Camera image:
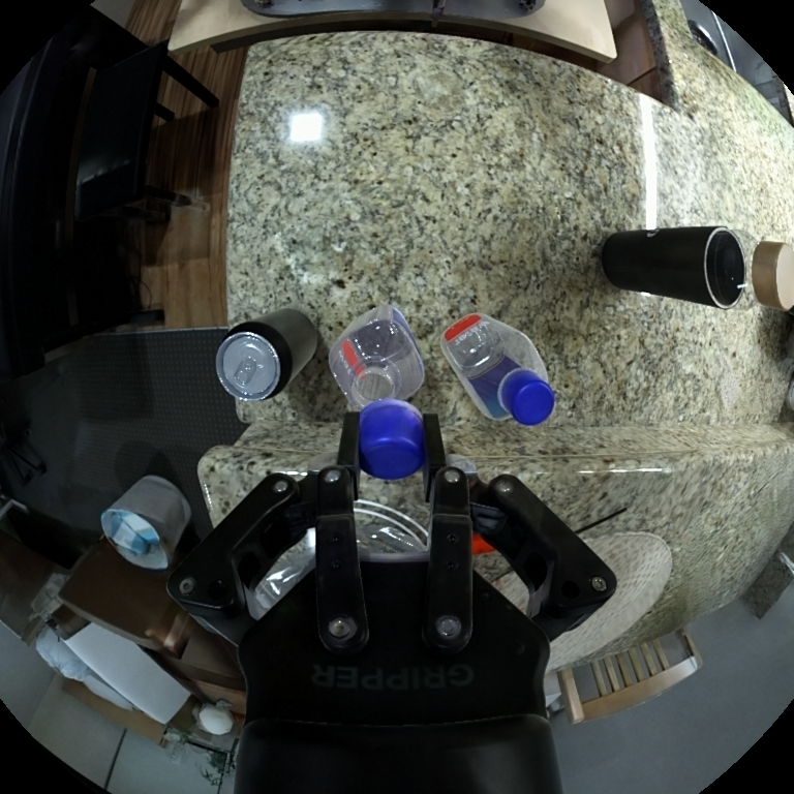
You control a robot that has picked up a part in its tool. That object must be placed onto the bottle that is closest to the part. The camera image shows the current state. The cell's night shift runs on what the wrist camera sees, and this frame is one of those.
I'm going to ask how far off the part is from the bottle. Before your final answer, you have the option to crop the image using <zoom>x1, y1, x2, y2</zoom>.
<zoom>320, 330, 490, 500</zoom>
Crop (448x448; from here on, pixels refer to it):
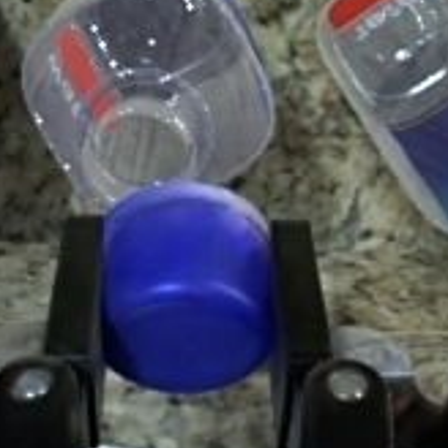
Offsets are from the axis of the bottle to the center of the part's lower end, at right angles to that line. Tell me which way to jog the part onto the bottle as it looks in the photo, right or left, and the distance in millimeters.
Left, 10 millimeters
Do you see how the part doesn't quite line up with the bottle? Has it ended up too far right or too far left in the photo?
It's ended up too far right.
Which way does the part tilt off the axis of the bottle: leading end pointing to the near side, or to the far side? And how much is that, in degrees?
near side, 21.9°
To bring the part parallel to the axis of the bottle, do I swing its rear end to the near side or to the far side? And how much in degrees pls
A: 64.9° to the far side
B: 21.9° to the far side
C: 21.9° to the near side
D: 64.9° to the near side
C
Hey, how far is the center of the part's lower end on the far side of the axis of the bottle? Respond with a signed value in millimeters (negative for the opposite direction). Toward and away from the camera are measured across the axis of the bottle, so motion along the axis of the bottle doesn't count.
1
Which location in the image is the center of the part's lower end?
(183, 244)
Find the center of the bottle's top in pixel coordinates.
(139, 162)
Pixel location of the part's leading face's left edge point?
(97, 240)
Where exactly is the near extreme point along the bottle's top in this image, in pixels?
(142, 106)
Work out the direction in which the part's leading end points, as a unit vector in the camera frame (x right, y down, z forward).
[-0.02, -0.67, 0.74]
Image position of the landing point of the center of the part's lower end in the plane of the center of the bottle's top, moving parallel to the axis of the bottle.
(184, 169)
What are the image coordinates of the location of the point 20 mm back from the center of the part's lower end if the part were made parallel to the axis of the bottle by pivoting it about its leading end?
(183, 297)
